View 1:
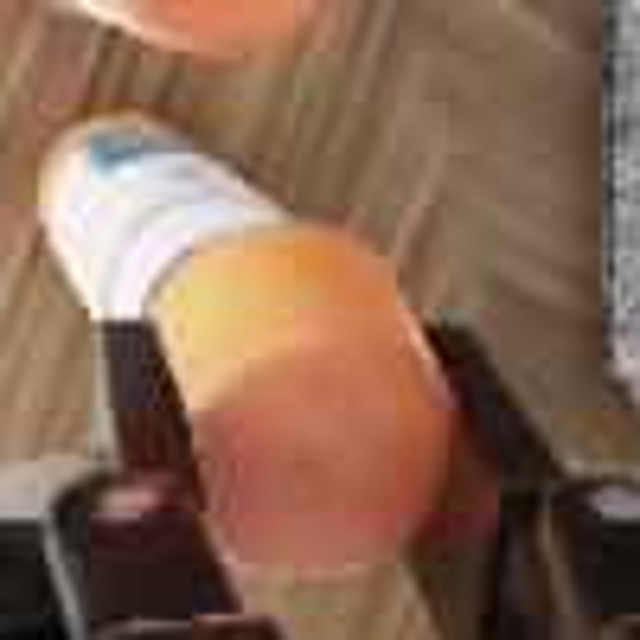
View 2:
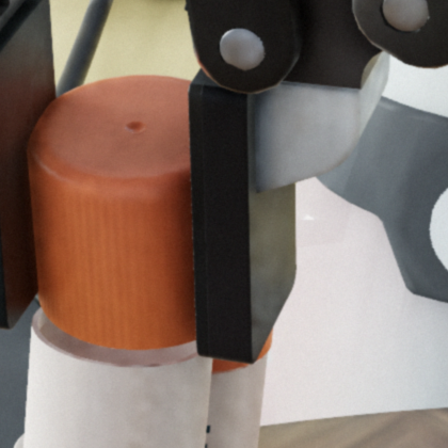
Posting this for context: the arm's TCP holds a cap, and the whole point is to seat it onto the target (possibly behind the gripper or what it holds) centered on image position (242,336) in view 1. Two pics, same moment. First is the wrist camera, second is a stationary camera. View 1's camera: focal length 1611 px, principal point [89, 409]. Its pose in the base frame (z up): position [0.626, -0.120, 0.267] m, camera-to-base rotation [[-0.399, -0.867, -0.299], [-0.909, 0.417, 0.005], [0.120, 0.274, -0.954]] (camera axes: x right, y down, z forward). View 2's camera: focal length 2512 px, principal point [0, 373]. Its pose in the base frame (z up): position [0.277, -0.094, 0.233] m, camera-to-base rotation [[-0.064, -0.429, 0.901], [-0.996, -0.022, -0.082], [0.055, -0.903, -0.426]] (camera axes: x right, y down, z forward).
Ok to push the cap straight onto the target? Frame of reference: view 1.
No. Tilt the cap's back end 3° right and 14° up in the image, pivoting on its leading end. Shift the cap 0.0022 m left and 0.0008 m down in the image. Then slide it straight on.
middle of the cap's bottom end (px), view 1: [275, 341]
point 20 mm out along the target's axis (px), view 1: [286, 384]
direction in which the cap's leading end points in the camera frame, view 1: [-0.06, -0.49, 0.87]
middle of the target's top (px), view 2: [123, 327]
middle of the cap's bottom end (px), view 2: [144, 287]
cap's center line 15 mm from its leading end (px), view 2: [139, 190]
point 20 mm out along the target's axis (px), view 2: [135, 183]
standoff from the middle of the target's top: 0.0057 m
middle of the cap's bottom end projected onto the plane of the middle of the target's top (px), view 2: [141, 328]
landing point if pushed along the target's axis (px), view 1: [262, 328]
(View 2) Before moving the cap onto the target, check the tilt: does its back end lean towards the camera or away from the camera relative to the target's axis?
towards
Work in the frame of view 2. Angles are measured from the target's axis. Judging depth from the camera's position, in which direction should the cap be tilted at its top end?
Away from the camera's position
